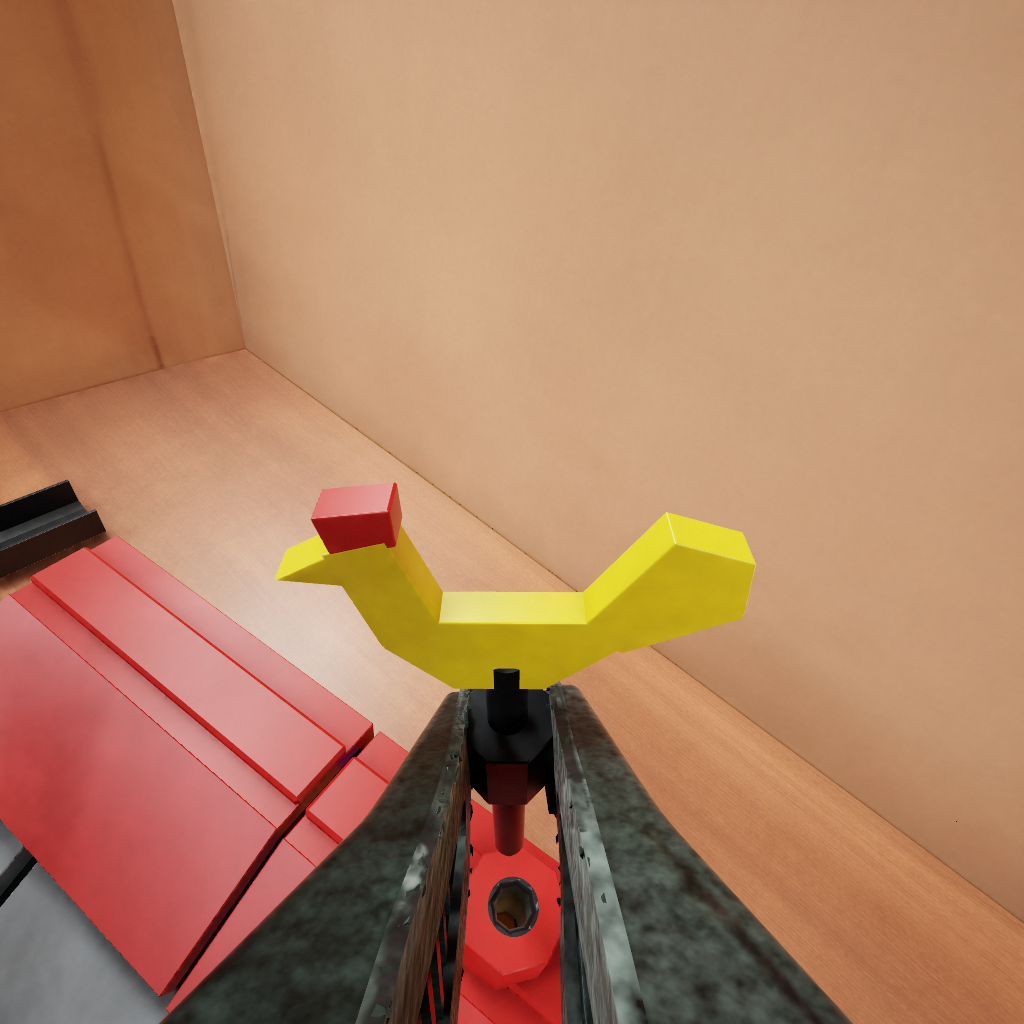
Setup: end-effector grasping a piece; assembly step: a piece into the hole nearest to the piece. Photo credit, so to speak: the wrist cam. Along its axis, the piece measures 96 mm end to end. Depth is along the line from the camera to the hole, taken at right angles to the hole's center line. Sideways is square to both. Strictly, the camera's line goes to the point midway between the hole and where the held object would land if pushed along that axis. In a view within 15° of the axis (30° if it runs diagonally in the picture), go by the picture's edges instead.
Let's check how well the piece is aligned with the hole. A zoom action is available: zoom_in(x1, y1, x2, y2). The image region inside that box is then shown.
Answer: zoom_in(440, 780, 640, 980)
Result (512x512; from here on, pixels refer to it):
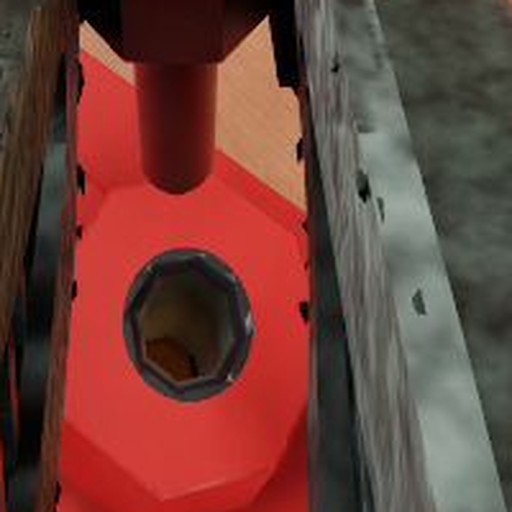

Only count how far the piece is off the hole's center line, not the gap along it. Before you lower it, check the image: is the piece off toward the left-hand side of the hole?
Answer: Yes

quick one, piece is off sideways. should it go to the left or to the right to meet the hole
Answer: to the right

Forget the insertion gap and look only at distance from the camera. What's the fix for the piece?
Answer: Move it toward the camera.

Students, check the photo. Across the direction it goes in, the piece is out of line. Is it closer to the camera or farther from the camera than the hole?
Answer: Farther

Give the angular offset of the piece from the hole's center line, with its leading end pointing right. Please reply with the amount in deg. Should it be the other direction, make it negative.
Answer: 7

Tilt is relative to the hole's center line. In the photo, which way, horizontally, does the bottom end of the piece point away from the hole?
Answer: Right
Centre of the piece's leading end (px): (177, 179)
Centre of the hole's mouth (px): (187, 322)
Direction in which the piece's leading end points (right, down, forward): [0.00, 0.75, 0.66]
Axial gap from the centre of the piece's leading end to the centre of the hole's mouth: 11.7 mm
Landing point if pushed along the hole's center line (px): (160, 226)
